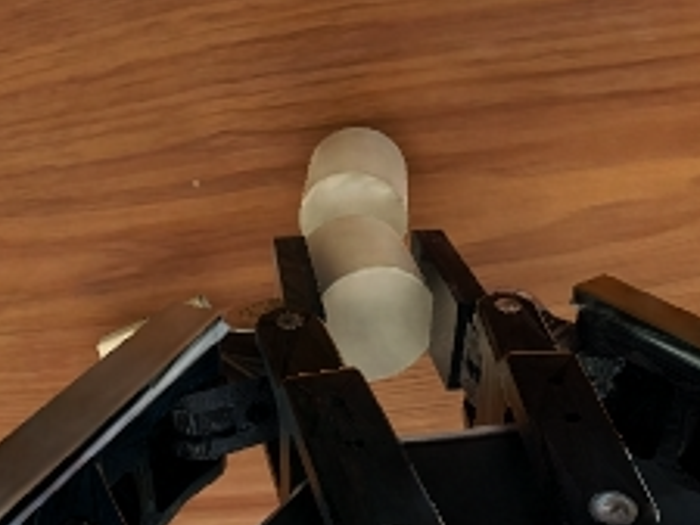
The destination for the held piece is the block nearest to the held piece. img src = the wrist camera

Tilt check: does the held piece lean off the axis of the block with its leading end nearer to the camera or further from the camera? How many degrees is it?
Further, 9 degrees
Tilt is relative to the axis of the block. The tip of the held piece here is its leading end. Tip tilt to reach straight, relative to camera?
9° toward the camera.
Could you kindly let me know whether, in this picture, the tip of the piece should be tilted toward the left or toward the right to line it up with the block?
The tip should be tilted toward the right.
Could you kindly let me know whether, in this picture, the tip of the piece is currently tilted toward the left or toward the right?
The tip is tilted toward the left.
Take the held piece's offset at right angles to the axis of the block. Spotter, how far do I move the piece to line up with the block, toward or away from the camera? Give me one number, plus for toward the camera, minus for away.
+5.3 mm
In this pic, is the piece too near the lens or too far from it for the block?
Too far
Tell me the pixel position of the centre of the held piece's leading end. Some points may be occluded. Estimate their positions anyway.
(350, 267)
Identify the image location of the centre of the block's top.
(353, 221)
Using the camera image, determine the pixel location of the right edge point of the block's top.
(408, 224)
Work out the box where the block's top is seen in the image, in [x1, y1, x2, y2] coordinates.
[299, 172, 408, 266]
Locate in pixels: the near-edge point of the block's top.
(356, 172)
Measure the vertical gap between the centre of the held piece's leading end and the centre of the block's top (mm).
13.5 mm
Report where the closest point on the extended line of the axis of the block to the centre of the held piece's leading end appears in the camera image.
(351, 249)
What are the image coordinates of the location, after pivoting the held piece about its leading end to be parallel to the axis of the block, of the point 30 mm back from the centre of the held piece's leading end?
(345, 344)
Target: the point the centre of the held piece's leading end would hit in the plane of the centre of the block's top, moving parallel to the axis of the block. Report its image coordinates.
(352, 238)
